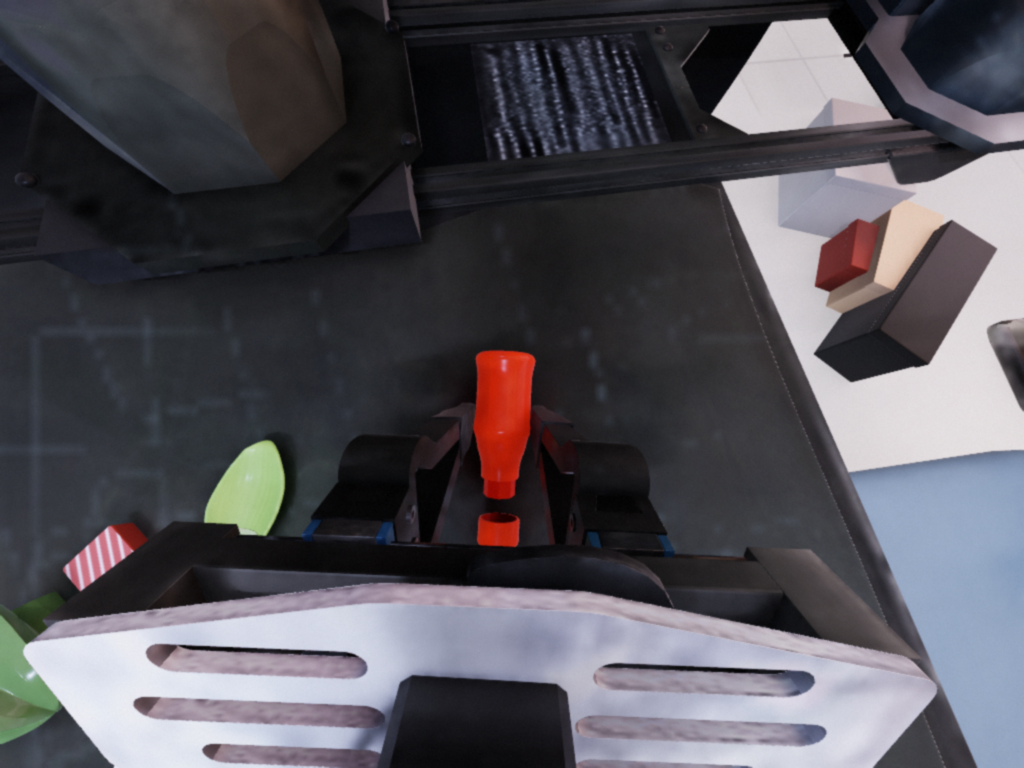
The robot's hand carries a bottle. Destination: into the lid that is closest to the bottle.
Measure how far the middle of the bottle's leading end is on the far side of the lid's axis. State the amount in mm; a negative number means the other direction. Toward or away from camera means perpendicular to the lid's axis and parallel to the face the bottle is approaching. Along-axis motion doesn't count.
1.5
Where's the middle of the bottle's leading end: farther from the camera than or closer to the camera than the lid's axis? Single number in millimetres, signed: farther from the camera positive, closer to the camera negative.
1.5
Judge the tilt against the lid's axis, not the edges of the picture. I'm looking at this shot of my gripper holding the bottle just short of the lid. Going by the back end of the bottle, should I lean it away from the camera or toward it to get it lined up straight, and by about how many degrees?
Away from the camera, 7°
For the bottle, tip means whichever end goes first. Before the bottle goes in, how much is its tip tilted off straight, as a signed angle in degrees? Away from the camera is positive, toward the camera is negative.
+7°
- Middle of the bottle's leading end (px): (499, 494)
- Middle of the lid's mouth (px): (499, 517)
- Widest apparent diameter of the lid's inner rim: 34 px
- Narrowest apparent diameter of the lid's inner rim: 9 px
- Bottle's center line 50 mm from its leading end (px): (503, 395)
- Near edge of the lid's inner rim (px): (498, 522)
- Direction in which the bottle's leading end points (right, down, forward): [-0.05, 1.00, -0.02]
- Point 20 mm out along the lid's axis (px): (501, 476)
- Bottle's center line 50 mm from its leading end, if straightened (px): (504, 396)
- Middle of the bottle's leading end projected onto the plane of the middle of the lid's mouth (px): (497, 516)
